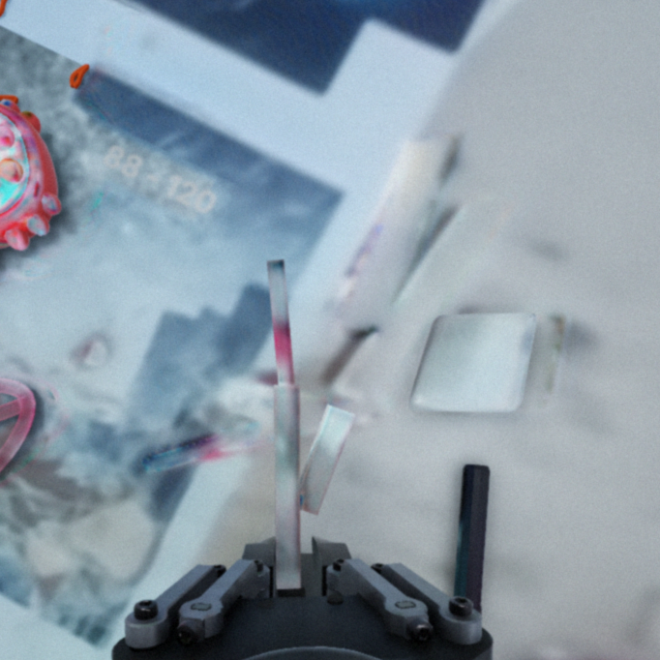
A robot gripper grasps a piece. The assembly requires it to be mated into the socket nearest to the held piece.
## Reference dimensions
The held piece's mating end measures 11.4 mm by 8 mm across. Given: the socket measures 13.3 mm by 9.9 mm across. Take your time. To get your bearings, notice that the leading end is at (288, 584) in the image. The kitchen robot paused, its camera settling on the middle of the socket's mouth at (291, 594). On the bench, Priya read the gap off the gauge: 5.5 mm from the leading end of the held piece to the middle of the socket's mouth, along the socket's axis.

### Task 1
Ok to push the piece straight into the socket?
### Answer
No. Tilt the piece's back end 4 deg right and 10 deg towards the camera, pivoting on its leading end. Shift the piece 1.9 mm right. Then push it straight in.

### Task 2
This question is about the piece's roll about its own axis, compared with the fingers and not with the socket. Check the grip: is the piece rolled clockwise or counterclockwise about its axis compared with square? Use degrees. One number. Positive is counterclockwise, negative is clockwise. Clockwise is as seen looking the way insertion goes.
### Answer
3

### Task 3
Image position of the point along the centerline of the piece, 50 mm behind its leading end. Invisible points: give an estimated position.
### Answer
(285, 480)

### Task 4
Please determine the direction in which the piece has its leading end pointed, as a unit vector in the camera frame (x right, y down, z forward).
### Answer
[0.02, 0.98, 0.18]

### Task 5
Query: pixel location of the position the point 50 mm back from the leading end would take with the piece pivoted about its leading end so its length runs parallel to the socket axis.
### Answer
(293, 488)

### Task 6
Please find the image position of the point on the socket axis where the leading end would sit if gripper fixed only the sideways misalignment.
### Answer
(292, 584)

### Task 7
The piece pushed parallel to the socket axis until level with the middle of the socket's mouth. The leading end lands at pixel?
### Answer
(287, 594)
